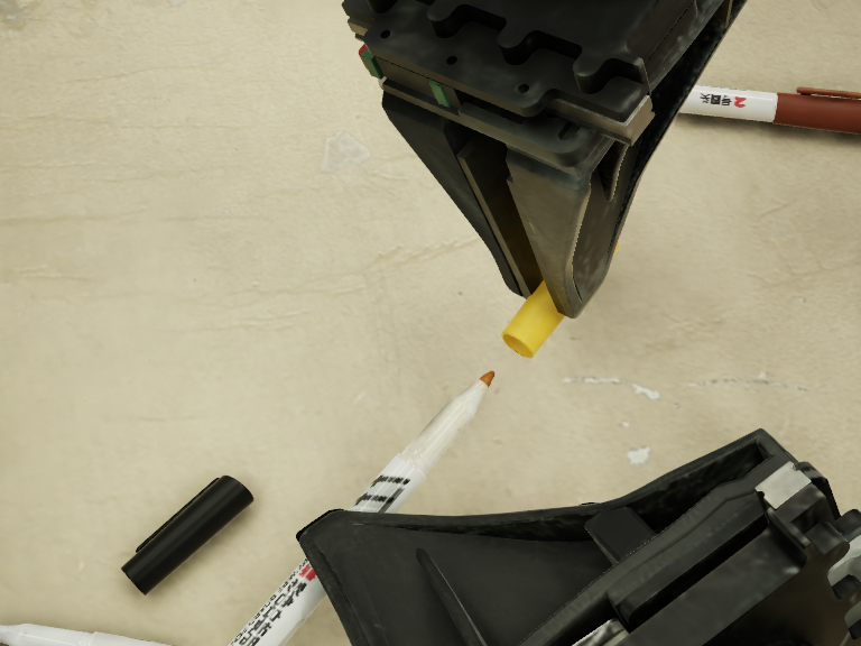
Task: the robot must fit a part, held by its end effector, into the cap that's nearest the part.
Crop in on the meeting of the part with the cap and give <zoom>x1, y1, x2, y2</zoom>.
<zoom>400, 280, 570, 450</zoom>
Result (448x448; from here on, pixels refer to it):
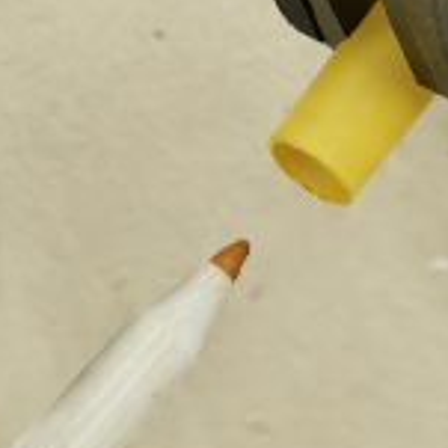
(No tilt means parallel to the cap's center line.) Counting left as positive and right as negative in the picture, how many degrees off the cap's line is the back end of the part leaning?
3°
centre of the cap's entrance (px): (308, 172)
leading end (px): (247, 241)
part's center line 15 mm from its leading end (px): (152, 350)
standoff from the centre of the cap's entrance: 10.3 mm
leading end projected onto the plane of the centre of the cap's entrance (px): (306, 164)
